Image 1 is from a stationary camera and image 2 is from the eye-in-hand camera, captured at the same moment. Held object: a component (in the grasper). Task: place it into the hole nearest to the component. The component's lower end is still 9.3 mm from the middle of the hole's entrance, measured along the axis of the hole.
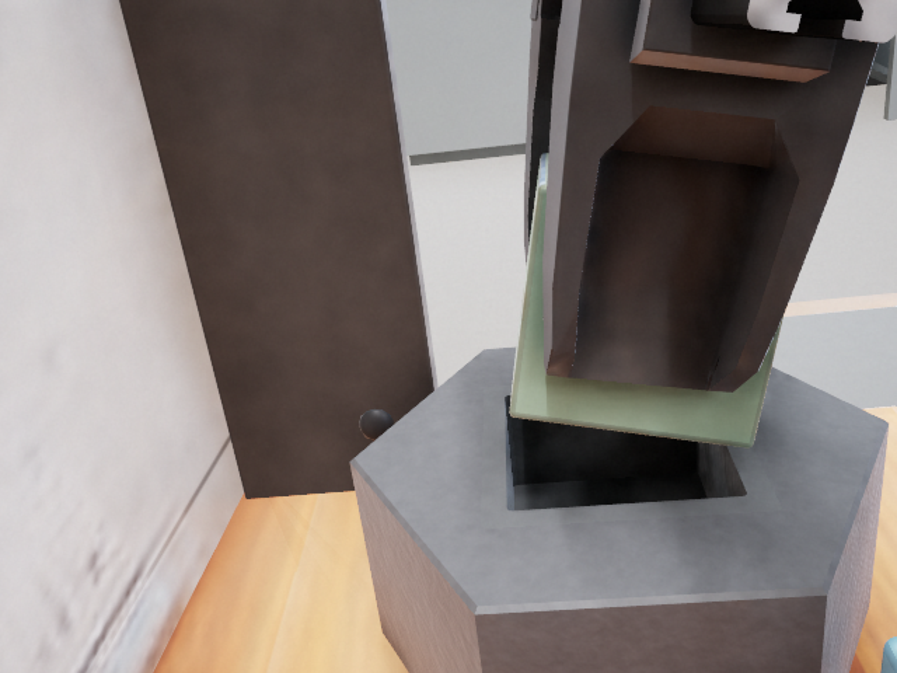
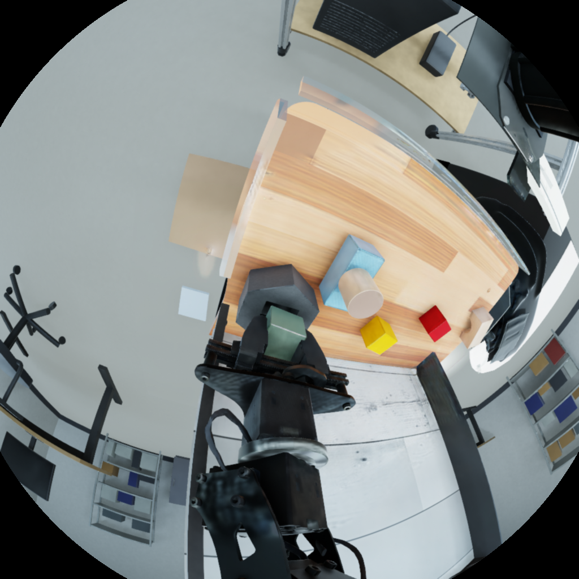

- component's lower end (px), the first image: (620, 388)
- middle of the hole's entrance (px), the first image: (612, 439)
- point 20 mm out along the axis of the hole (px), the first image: (606, 310)
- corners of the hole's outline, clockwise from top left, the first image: (504, 395), (698, 380), (748, 495), (506, 511)
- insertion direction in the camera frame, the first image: [0.11, 0.90, 0.42]
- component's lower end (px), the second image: (280, 325)
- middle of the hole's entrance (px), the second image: (276, 317)
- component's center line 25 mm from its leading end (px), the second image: (280, 342)
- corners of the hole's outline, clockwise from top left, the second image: (266, 300), (299, 310), (286, 332), (255, 324)
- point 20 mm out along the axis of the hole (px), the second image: (277, 334)
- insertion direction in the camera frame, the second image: [-0.07, -0.60, 0.80]
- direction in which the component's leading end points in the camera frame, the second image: [-0.05, -0.40, 0.91]
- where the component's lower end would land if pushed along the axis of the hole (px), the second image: (279, 317)
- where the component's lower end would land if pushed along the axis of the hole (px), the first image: (623, 446)

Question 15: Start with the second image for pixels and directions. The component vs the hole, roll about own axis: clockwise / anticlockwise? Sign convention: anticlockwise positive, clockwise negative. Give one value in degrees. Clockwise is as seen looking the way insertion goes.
-3

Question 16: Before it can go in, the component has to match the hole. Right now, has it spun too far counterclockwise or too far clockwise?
clockwise

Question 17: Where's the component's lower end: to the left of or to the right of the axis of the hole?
right

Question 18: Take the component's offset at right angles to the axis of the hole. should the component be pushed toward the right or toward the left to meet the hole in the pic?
toward the left

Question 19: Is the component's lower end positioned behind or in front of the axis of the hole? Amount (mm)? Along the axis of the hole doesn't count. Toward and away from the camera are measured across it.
0 mm

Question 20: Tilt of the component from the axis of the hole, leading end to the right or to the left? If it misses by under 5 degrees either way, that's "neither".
neither

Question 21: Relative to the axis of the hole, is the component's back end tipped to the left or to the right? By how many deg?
left, 1 degree

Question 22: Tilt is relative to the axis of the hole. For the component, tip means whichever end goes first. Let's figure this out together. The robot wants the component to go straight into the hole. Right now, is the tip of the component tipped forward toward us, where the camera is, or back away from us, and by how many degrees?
Back away from us, 13 degrees.

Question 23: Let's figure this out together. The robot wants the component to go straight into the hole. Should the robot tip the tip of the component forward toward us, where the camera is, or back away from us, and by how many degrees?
Forward toward us, 13 degrees.
